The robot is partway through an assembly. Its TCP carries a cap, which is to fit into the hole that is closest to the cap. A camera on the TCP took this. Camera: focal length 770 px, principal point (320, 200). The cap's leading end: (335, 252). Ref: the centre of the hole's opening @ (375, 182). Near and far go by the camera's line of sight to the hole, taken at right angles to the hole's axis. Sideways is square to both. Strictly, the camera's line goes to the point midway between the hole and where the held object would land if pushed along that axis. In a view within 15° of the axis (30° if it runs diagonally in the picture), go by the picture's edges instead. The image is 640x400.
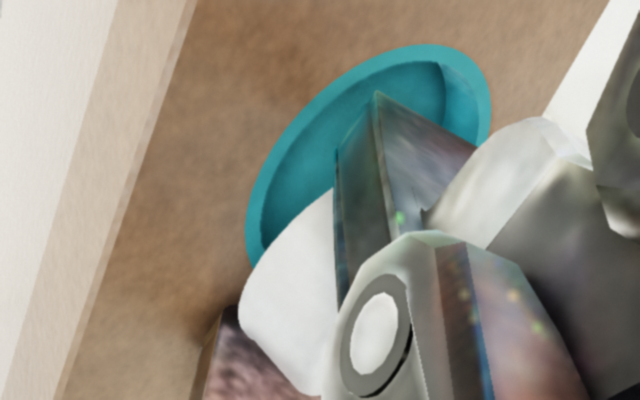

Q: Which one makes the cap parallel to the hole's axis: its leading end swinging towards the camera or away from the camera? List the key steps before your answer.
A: Leading end at (335, 252)
10 mm back along its center line: (391, 315)
If it were straight, that would be at (386, 310)
The difference has a component of 8.9 px away from the camera
At about 4.46 px/mm, that's 8.9 / 4.46 = 2.0 mm
Its tail end leans asin(2.0 / 10) = 12° that way, so its leading end points towards the camera
=> Away
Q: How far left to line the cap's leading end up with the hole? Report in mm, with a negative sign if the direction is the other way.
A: -9.1
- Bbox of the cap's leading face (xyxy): [236, 159, 425, 336]
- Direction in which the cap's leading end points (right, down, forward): [-0.61, -0.66, 0.44]
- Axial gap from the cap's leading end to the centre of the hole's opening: 4.4 mm
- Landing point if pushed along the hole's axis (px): (315, 229)
